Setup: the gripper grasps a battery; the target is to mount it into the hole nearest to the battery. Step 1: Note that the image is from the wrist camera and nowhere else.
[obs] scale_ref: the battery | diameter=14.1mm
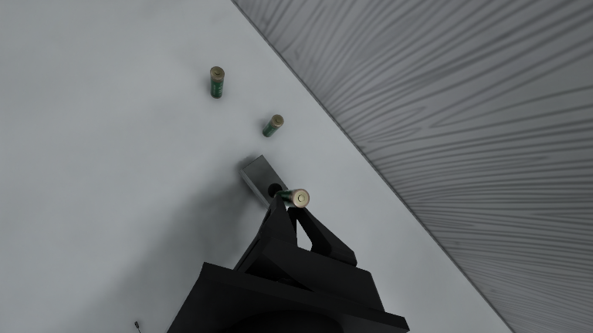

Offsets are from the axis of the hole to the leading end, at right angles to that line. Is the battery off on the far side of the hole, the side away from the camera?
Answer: No

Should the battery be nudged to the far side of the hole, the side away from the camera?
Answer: Yes

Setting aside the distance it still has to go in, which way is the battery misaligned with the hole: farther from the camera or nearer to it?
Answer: Nearer

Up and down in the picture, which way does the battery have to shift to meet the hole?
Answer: Up
